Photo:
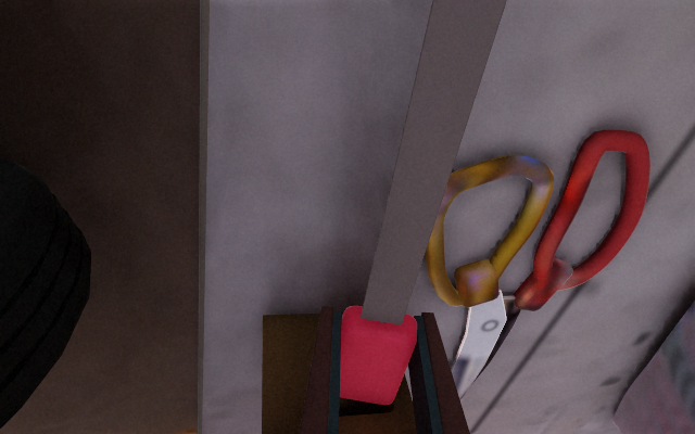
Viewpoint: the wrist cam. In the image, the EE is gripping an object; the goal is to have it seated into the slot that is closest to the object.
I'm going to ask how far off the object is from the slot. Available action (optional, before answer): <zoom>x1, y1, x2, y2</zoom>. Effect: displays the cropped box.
<zoom>250, 144, 540, 434</zoom>
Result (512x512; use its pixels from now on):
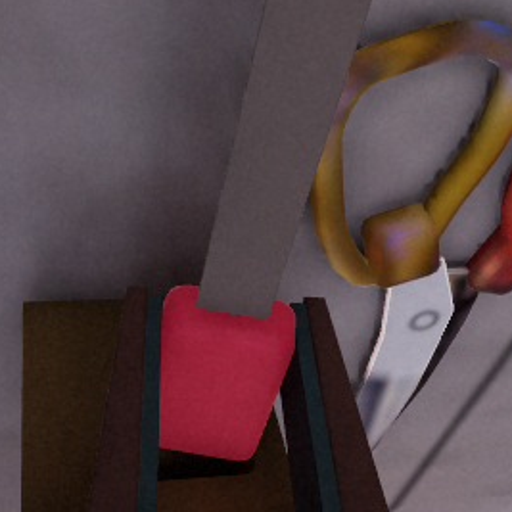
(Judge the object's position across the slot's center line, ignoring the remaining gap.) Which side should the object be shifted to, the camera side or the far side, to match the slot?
The camera side, 3.8 mm.
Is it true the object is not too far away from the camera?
No
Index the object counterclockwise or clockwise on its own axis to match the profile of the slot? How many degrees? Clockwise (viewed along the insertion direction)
counterclockwise, 15°
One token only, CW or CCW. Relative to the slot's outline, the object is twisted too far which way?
CW
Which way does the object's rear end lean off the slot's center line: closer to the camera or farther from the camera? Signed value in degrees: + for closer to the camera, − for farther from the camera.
8
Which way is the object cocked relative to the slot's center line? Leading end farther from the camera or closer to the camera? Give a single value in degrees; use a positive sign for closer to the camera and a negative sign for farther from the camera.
-8
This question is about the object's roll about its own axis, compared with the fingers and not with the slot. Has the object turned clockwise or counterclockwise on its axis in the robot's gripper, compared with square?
clockwise
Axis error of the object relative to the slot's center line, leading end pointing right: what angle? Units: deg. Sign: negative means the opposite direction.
0
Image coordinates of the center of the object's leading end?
(199, 436)
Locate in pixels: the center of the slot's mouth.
(196, 453)
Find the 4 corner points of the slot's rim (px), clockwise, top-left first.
(135, 433), (246, 426), (257, 473), (141, 482)
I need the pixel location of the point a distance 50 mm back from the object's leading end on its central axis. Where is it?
(226, 332)
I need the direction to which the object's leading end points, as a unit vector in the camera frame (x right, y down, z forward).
[-0.08, 0.70, 0.71]
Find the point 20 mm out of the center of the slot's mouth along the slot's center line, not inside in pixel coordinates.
(208, 406)
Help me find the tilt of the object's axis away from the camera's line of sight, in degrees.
24°
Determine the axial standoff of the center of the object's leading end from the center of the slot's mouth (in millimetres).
1.4 mm
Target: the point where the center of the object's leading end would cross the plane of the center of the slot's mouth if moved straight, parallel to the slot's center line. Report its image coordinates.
(198, 439)
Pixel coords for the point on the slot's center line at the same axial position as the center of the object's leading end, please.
(196, 450)
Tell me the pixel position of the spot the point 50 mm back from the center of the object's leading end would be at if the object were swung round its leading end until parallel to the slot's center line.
(233, 303)
